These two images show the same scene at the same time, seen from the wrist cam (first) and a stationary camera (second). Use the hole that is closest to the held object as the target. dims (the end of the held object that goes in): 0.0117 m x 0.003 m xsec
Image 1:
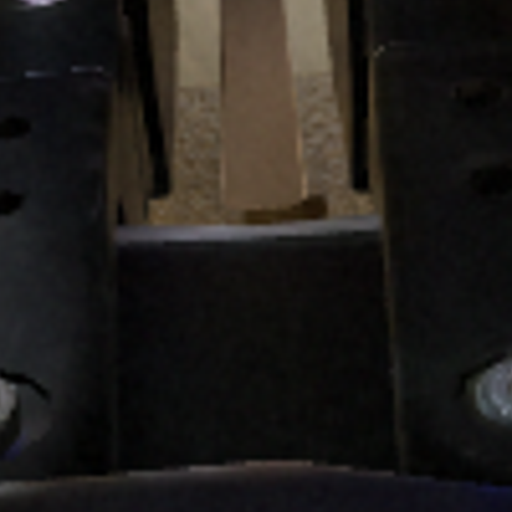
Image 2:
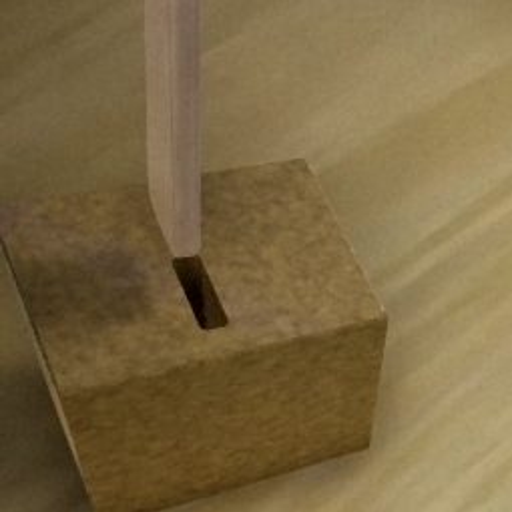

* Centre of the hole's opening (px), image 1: (285, 210)
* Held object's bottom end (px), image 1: (264, 201)
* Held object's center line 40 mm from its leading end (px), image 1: (255, 60)
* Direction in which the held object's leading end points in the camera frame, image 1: [0.09, 0.50, 0.86]
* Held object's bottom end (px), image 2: (173, 230)
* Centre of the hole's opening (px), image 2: (199, 291)
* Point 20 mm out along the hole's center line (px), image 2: (189, 182)
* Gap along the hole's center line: 9.1 mm
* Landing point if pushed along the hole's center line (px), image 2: (179, 277)
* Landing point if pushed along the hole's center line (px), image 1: (266, 223)
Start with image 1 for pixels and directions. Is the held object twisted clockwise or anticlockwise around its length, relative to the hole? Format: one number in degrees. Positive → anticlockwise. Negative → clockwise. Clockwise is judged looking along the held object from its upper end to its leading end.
-2
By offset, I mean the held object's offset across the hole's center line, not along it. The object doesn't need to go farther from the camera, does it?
Yes, it does.
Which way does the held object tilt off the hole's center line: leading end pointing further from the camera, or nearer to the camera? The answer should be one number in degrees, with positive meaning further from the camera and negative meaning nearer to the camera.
-4
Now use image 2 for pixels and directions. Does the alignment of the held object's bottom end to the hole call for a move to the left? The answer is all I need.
No
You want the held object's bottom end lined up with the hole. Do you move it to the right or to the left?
Right
